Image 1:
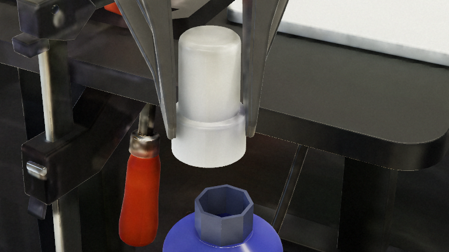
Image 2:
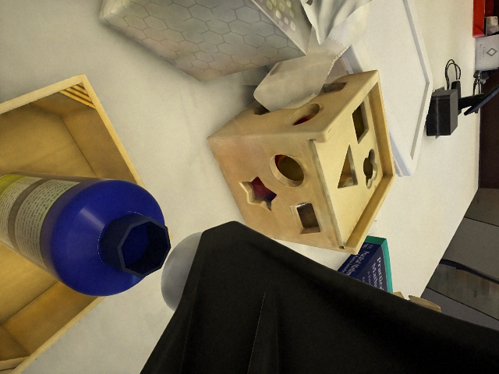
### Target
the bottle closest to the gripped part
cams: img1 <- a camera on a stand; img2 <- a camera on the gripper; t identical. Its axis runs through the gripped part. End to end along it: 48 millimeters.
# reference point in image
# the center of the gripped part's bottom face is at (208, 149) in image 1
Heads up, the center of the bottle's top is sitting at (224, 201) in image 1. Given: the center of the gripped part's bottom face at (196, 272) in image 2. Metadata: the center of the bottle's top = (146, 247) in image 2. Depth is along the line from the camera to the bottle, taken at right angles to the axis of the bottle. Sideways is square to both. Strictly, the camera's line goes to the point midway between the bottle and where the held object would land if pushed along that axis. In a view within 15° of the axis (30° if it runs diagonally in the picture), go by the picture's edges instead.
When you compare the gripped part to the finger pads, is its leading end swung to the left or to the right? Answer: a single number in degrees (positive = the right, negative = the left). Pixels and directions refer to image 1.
1
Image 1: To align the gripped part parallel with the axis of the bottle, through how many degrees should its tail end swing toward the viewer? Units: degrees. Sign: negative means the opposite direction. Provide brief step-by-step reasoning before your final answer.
If it were straight, the gripped part would be seen about 56° from end-on
It's seen about 60° from end-on
Its tail end leans 60 - 56 = 4° away from the viewer, so its leading end points toward the viewer
Final answer: 4
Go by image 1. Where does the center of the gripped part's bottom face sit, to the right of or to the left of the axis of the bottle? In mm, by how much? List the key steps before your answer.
Leading end at (208, 149), bottle at (224, 201)
Gap along the axis ≈ 25.3 mm
Pushed straight on, it lands at (208, 201)
Its miss has a component of 15.7 px to the left
Scale that way ≈ 2.48 px/mm
Offset = 15.7 / 2.48 = 6.3 mm
Final answer: 6.3 mm left
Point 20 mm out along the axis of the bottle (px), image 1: (224, 160)
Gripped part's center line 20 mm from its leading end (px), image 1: (208, 103)
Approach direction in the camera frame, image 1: [-0.02, 0.84, 0.53]
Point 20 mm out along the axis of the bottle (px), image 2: (177, 257)
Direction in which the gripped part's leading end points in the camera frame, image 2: [-0.72, -0.11, 0.68]
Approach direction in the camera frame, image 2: [-0.76, -0.06, 0.65]
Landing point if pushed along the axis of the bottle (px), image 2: (155, 257)
